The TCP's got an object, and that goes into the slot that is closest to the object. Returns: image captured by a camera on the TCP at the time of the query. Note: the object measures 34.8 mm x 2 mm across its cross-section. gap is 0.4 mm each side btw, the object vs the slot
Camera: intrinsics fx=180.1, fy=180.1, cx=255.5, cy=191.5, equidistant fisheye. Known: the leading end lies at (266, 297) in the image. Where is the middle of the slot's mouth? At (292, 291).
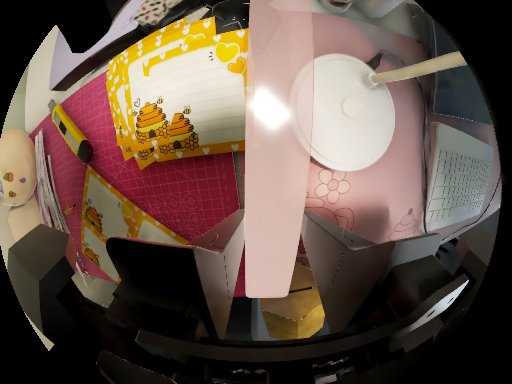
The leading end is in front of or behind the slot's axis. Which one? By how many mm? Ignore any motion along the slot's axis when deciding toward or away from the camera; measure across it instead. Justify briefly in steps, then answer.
Leading end at (266, 297), slot at (292, 291)
Gap along the axis ≈ 3.0 mm
Pushed straight in, it lands at (267, 299)
Its miss has a component of 3.4 px toward the viewer
Scale that way ≈ 0.89 px/mm
Offset = 3.4 / 0.89 = 3.8 mm
Final answer: in front, 3.8 mm
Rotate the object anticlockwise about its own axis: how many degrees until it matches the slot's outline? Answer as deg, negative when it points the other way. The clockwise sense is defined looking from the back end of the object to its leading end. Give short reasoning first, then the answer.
Across its leading end, its midline runs from (246, 297) to (286, 296)
Matched to the slot, that would run from (246, 296) to (286, 296)
So it's rolled about 1° anticlockwise
Final answer: -1
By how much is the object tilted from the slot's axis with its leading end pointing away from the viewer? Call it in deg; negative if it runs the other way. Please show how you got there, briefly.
If it were straight, the object would be seen about 38° from end-on
It's seen about 37° from end-on
Its back end leans 38 - 37 = 1° toward the viewer, so its leading end points away from the viewer
Final answer: 1
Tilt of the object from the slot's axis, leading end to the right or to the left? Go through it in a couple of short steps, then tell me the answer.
Leading end at (266, 297)
50 mm back along its center line: (271, 252)
If it were straight, that would be at (256, 252)
The difference has a component of 14.7 px to the right
At about 1.5 px/mm, that's 14.7 / 1.5 = 9.8 mm
Its back end leans asin(9.8 / 50) = 11° that way, so its leading end points to the left
Final answer: left
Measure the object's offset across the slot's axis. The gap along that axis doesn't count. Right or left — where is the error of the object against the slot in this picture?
Left
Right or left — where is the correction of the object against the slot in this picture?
Right
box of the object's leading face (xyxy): [246, 295, 286, 298]
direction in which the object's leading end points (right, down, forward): [-0.02, 0.94, 0.35]
